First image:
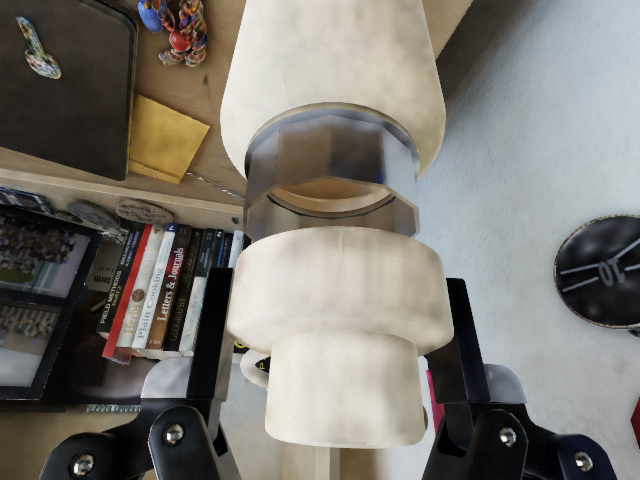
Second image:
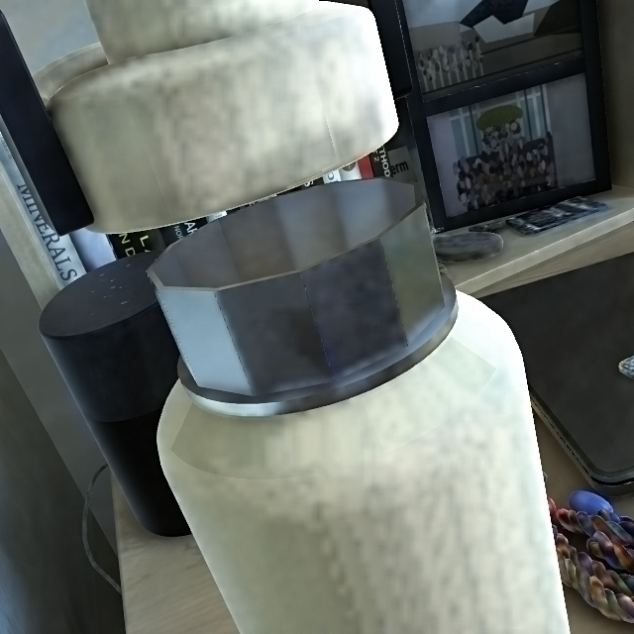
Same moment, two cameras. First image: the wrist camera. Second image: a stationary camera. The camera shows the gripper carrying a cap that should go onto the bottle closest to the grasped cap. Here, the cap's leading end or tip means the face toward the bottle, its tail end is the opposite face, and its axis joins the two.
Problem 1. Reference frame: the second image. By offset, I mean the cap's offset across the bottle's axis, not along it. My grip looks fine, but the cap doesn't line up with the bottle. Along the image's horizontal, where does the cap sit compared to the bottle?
To the left of it.
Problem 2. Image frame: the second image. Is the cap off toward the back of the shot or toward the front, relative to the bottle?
Toward the back
